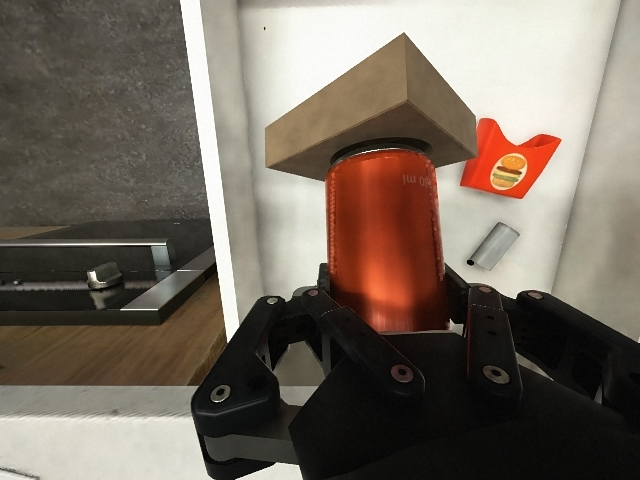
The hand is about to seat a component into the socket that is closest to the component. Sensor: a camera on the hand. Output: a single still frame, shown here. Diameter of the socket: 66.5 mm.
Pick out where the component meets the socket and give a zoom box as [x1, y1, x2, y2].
[190, 40, 490, 340]
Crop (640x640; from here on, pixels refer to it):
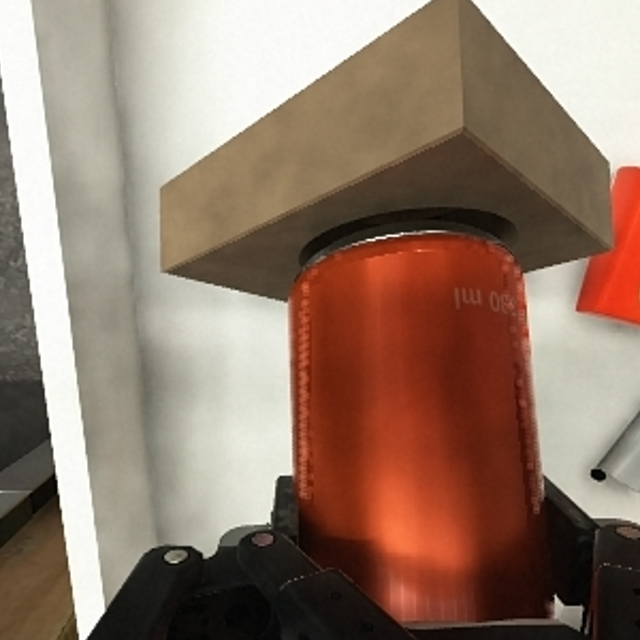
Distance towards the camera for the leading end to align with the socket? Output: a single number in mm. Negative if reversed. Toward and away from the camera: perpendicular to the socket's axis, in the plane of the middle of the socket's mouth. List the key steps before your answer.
Leading end at (398, 264), socket at (403, 254)
Gap along the axis ≈ 6.9 mm
Pushed straight in, it lands at (397, 241)
Its miss has a component of 14.2 px closer to the camera
Scale that way ≈ 1.17 px/mm
Offset = 14.2 / 1.17 = 12.1 mm
Answer: -12.1
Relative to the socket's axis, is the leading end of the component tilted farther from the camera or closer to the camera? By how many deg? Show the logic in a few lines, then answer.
If it were straight, the component would be seen about 71° from end-on
It's seen about 66° from end-on
Its rear end leans 71 - 66 = 5° closer to the camera, so its leading end points farther from the camera
Answer: farther, 5°
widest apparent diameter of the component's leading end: 194 px
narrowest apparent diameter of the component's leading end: 78 px
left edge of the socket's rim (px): (300, 266)
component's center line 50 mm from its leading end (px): (409, 432)
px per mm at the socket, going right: 3.3
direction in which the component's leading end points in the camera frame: [-0.03, -0.99, 0.14]
